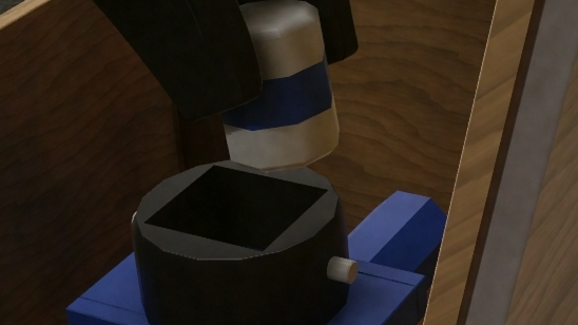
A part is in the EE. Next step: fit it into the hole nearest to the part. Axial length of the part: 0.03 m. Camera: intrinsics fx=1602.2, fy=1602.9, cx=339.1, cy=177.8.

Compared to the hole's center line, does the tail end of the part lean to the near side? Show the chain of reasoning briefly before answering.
If it were straight, the part would be seen about 62° from end-on
It's seen about 69° from end-on
Its tail end leans 69 - 62 = 7° to the far side, so its bottom points to the near side
Final answer: No
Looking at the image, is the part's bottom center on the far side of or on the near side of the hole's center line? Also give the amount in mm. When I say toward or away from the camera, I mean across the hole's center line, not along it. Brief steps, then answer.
Bottom at (287, 152), hole at (237, 206)
Gap along the axis ≈ 18.3 mm
Pushed straight in, it lands at (294, 229)
Its miss has a component of 28.8 px to the near side
Scale that way ≈ 2.35 px/mm
Offset = 28.8 / 2.35 = 12.3 mm
Final answer: 12.3 mm to the near side
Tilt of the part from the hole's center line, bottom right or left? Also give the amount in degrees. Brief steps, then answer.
Bottom at (287, 152)
30 mm back along its center line: (260, 14)
If it were straight, that would be at (275, 17)
The difference has a component of 14.7 px left
At about 5.09 px/mm, that's 14.7 / 5.09 = 2.9 mm
Its tail end leans asin(2.9 / 30) = 6° that way, so its bottom points right
Final answer: 6 degrees right
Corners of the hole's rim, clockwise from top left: (142, 223), (214, 164), (329, 189), (262, 252)
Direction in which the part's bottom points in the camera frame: [0.17, 0.91, 0.38]
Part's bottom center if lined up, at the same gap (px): (228, 131)
